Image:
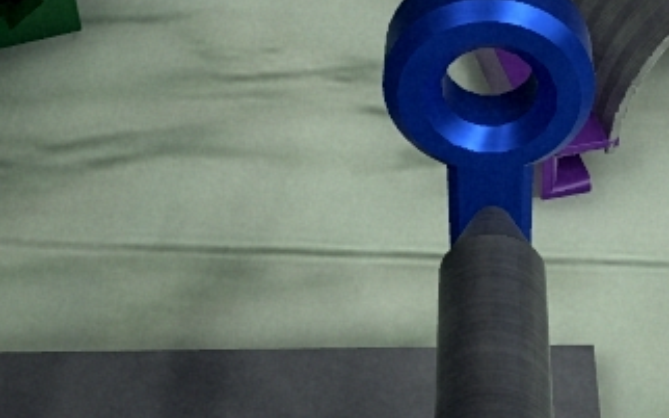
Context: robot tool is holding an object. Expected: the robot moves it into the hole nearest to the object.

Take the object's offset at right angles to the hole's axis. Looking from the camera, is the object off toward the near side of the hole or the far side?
Near side
